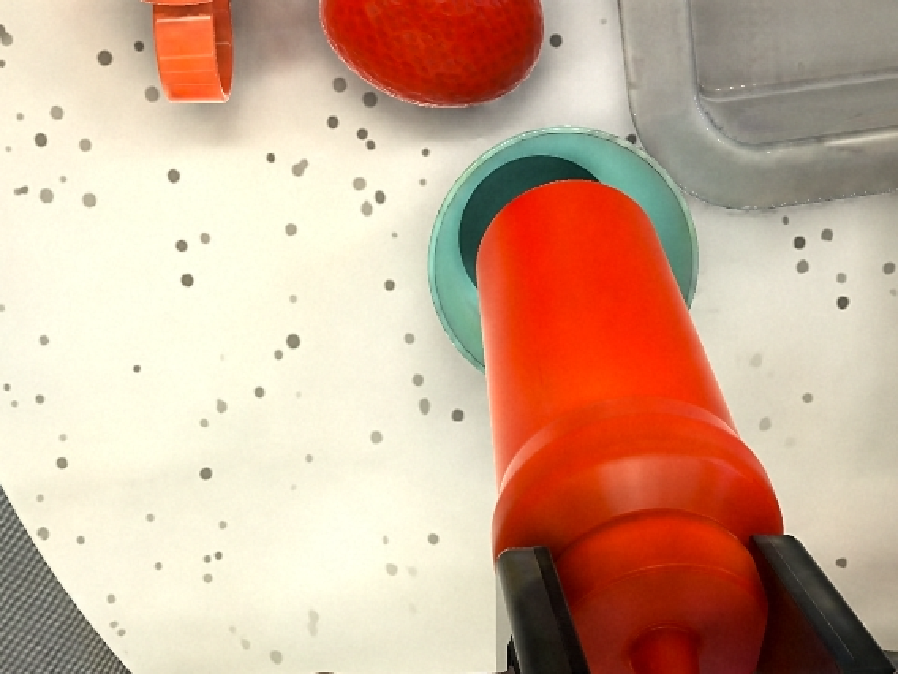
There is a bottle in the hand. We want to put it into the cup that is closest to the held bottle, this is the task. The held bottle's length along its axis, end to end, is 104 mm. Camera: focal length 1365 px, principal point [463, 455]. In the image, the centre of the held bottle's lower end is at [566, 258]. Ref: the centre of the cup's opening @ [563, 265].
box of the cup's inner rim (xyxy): [434, 135, 690, 392]
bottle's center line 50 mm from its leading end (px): [611, 440]
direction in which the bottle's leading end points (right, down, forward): [-0.07, -0.63, 0.78]
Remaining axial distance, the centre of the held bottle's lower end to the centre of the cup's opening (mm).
Hard to tell when looking along the axis: probably 0 to 17 mm. A look from the side would settle it.
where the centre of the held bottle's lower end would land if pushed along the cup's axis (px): [562, 253]
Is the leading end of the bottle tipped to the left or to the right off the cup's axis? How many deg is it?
left, 3 deg
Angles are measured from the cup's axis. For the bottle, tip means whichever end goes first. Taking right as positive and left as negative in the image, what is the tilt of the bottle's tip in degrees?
-3°
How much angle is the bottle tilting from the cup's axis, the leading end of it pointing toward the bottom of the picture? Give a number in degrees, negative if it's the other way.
-26
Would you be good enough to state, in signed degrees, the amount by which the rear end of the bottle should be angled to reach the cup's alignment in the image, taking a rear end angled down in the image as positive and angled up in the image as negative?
-26°
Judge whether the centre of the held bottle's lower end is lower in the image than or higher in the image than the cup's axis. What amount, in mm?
higher, 2.2 mm
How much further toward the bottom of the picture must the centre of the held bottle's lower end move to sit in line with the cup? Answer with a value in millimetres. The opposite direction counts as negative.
2.2
